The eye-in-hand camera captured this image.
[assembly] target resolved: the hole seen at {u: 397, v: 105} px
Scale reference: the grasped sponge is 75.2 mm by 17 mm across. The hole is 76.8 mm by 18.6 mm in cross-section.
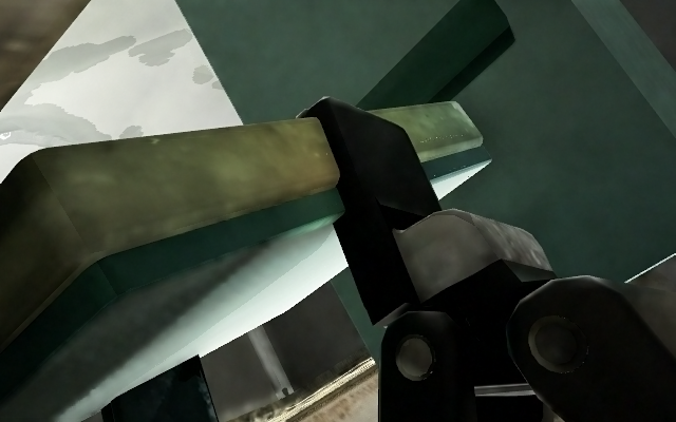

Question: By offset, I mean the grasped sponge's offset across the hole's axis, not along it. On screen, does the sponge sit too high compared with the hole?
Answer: No
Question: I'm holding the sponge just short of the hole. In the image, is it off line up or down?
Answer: down
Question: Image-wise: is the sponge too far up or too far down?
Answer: Too far down
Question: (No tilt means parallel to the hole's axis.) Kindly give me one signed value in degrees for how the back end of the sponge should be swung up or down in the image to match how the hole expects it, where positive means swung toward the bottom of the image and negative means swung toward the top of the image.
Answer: -4°
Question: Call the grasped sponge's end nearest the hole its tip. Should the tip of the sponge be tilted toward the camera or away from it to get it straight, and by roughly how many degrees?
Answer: Toward the camera, 10°
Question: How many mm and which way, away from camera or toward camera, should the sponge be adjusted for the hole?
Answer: 1.7 mm away from the camera.
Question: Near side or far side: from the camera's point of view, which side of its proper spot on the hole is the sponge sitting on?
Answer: Near side
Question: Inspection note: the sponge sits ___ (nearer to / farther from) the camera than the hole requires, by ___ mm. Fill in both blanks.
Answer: Nearer to, 1.7 mm
